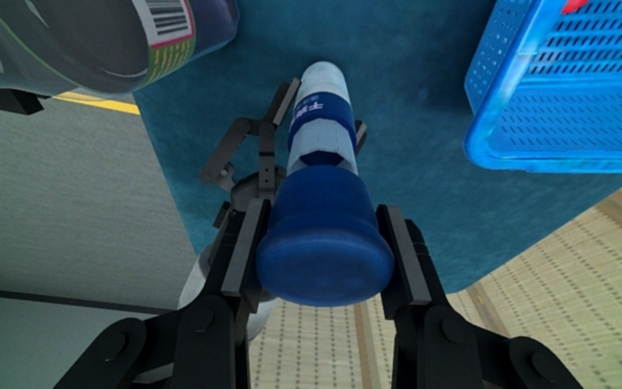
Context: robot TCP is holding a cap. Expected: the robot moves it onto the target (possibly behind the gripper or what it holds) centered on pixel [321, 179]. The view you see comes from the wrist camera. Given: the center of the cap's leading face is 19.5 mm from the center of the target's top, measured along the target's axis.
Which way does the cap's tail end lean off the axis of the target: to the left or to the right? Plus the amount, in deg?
1 degree right
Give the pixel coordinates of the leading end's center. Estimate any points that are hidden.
(322, 204)
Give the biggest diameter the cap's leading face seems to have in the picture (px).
95
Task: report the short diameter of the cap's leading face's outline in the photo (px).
69
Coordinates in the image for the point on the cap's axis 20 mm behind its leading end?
(322, 238)
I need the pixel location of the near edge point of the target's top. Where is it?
(321, 147)
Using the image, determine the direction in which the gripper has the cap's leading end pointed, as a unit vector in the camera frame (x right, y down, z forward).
[0.03, -0.65, 0.76]
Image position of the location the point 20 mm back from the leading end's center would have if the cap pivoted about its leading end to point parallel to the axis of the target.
(321, 239)
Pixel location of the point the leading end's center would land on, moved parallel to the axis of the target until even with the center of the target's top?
(322, 179)
